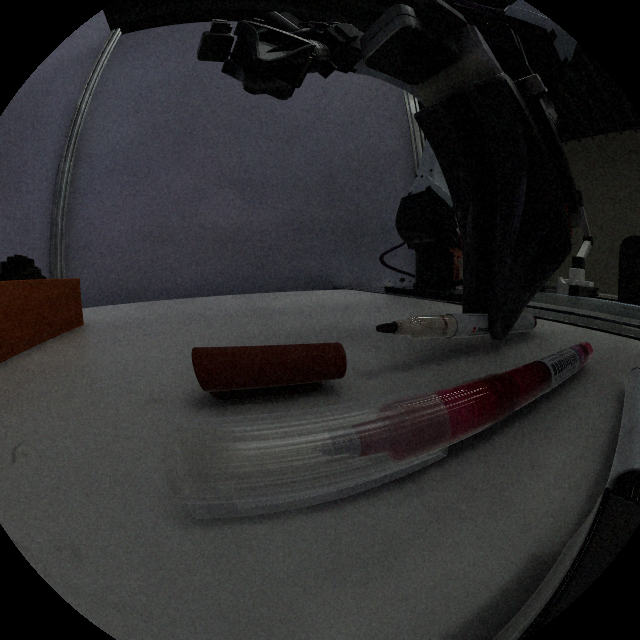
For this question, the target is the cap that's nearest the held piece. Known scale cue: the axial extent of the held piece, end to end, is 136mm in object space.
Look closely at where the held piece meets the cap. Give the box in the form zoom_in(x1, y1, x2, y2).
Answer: zoom_in(300, 250, 470, 420)
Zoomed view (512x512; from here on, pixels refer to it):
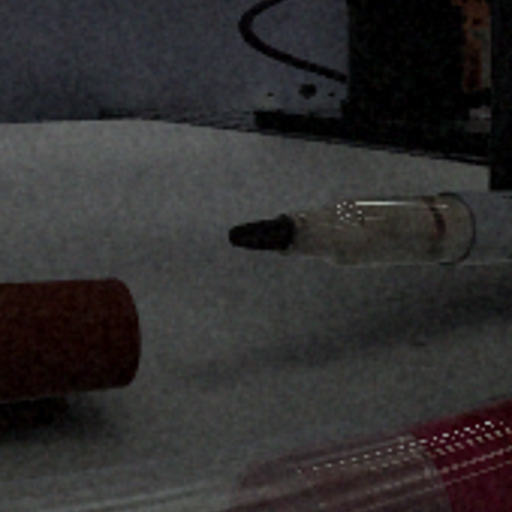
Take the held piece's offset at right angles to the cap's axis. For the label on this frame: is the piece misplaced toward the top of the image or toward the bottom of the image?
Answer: Top
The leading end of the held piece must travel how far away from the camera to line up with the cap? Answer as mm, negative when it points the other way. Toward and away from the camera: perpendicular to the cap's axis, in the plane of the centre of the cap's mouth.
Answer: 1.2
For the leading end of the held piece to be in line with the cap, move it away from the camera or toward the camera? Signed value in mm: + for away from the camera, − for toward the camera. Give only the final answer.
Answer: 1.2
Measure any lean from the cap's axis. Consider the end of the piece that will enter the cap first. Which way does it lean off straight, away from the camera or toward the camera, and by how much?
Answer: Toward the camera, 8°
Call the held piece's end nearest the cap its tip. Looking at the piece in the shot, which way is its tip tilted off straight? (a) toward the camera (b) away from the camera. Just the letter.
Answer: a
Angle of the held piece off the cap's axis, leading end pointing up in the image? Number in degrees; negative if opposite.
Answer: 1
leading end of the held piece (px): [229, 236]
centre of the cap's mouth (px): [120, 332]
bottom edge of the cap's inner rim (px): [124, 378]
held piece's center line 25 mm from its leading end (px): [391, 231]
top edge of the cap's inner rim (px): [117, 285]
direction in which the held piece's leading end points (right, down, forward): [-0.91, 0.01, -0.41]
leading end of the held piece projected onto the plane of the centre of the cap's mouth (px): [118, 243]
